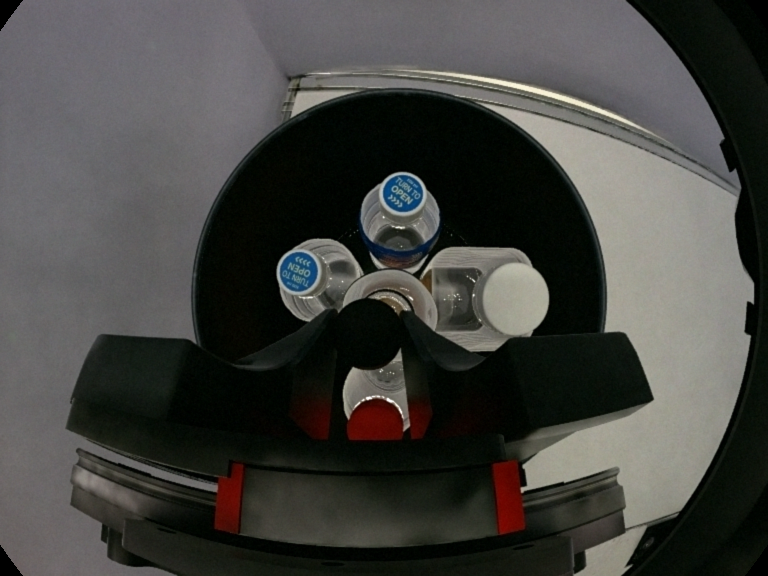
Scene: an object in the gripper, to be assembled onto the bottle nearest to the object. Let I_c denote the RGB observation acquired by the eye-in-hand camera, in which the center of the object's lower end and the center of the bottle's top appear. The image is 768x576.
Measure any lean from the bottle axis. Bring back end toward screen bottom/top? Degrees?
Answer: Toward screen bottom, 19°
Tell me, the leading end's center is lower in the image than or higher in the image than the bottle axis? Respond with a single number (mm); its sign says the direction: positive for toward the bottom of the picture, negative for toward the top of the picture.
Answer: 6.8
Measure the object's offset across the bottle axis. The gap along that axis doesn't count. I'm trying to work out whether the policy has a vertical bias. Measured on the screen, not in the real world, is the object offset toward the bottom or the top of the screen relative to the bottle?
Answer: Bottom
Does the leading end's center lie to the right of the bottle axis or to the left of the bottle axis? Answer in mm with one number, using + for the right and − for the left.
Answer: -6.4
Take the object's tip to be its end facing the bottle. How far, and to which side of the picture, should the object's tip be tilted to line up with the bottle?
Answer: 4° to the right
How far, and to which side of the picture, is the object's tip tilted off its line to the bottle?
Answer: 4° to the left
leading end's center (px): (368, 337)
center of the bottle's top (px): (384, 319)
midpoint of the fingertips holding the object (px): (367, 306)
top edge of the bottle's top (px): (384, 294)
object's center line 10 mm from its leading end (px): (367, 331)
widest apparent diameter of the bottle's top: 51 px
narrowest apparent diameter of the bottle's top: 50 px
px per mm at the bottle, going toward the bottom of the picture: 2.1
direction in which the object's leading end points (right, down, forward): [-0.02, 0.36, 0.93]
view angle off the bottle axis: 5 deg
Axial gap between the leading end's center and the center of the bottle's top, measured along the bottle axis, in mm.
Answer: Hard to tell from nearly end-on: roughly 1 to 17 mm. A look from the side would help.
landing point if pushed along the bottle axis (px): (371, 333)
